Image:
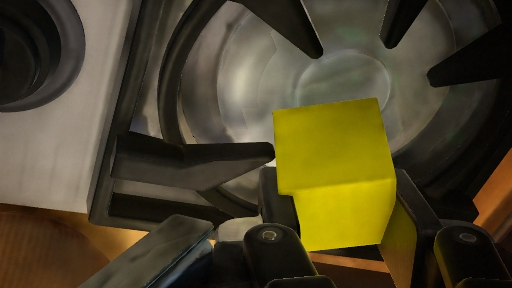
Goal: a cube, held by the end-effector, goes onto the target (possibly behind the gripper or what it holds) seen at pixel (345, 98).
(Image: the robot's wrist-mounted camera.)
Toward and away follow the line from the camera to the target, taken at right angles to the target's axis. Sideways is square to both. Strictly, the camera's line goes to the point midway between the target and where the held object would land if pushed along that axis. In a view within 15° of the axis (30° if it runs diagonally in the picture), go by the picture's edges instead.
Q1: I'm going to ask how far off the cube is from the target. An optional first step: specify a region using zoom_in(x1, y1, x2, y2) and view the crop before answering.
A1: zoom_in(160, 48, 400, 288)
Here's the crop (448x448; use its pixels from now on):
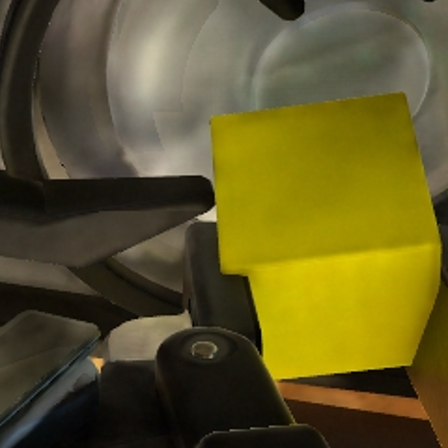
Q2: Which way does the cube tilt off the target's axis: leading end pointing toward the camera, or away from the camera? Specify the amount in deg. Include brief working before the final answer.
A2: Leading end at (312, 166)
20 mm back along its center line: (327, 268)
If it were straight, that would be at (346, 251)
The difference has a component of 10.2 px away from the camera
At about 4.83 px/mm, that's 10.2 / 4.83 = 2.1 mm
Its tail end leans asin(2.1 / 20) = 6° that way, so its leading end points toward the camera
Answer: toward, 6°
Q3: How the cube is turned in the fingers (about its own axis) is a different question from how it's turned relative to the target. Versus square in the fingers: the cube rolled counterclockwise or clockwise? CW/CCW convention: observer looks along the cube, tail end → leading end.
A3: counterclockwise
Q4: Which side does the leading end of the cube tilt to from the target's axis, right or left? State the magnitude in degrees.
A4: right, 10°
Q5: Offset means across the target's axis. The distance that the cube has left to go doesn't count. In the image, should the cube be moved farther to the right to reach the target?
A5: Yes
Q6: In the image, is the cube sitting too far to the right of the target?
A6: No
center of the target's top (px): (345, 93)
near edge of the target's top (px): (317, 27)
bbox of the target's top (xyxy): [260, 18, 429, 162]
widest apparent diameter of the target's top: 176 px
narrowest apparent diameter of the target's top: 136 px
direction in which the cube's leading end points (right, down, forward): [-0.03, -0.75, 0.66]
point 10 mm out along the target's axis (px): (362, 128)
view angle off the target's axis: 38°
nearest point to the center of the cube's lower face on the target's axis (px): (372, 150)
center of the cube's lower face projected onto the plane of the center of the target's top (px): (289, 108)
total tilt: 12°
